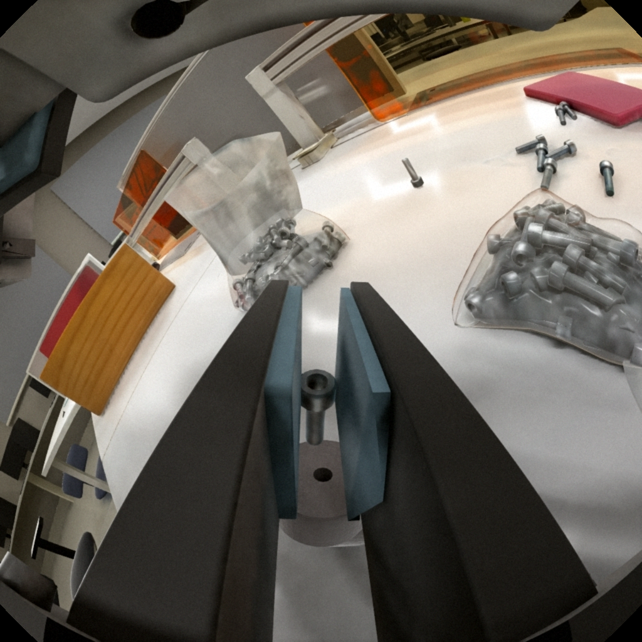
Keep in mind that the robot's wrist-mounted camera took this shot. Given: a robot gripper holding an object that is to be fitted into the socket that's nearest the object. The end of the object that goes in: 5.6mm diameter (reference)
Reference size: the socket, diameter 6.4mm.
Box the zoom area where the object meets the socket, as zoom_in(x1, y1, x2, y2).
zoom_in(190, 340, 390, 540)
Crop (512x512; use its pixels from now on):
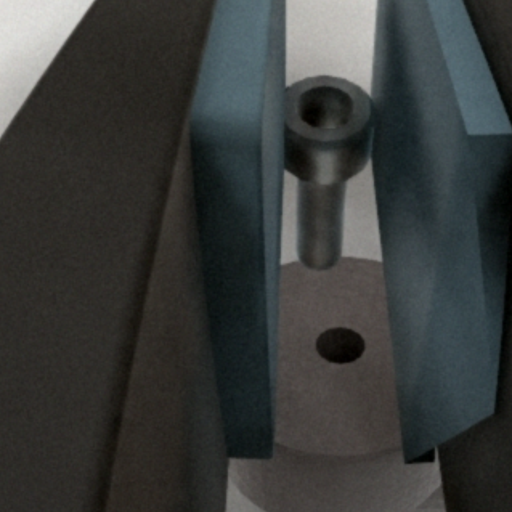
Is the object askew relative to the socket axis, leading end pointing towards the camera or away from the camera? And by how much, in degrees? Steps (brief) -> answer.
If it were straight, the object would be seen about 47° from end-on
It's seen about 32° from end-on
Its rear end leans 47 - 32 = 15° towards the camera, so its leading end points away from the camera
So: Away, 15 degrees
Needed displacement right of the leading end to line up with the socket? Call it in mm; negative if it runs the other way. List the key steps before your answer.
Leading end at (318, 253), socket at (340, 345)
Gap along the axis ≈ 14.2 mm
Pushed straight in, it lands at (317, 329)
Its miss has a component of 23.6 px left
Scale that way ≈ 7.78 px/mm
Offset = 23.6 / 7.78 = 3.0 mm
So: 3.0
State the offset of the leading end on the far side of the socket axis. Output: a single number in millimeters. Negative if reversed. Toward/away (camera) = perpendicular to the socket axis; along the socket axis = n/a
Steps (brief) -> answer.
Leading end at (318, 253), socket at (340, 345)
Gap along the axis ≈ 14.2 mm
Pushed straight in, it lands at (317, 329)
Its miss has a component of 14.7 px away from the camera
Scale that way ≈ 5.66 px/mm
Offset = 14.7 / 5.66 = 2.6 mm
So: 2.6
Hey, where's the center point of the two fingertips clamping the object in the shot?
(327, 7)
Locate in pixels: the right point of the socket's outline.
(365, 345)
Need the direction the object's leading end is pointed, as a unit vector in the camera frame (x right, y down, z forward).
[-0.04, 0.82, 0.58]
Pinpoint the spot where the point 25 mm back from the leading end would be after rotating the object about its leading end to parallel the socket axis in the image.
(321, 72)
